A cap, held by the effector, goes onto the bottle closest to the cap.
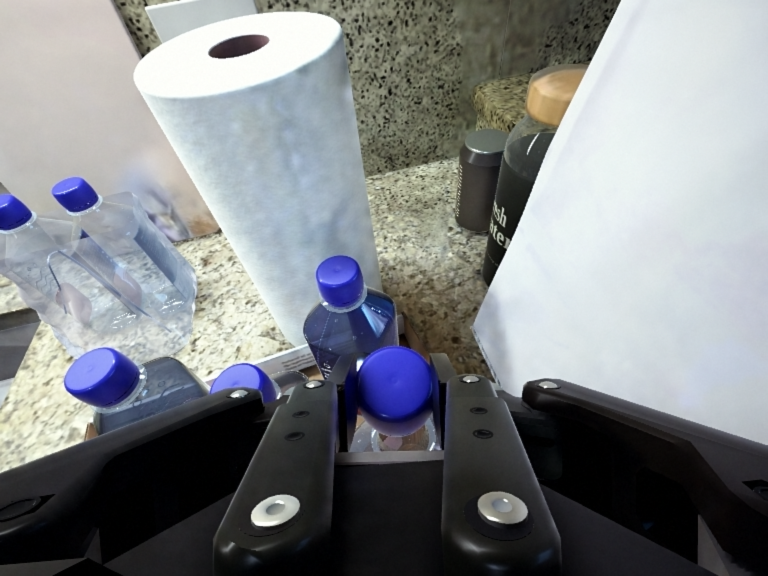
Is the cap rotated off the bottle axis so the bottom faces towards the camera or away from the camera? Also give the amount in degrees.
4° away

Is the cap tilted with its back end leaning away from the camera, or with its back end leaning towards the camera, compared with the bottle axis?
towards
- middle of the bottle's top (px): [400, 424]
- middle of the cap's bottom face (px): [396, 400]
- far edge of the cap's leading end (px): [390, 366]
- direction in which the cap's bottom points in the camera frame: [0.06, 0.58, 0.81]
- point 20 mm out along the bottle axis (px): [398, 408]
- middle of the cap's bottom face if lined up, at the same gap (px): [396, 399]
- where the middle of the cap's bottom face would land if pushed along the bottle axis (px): [400, 424]
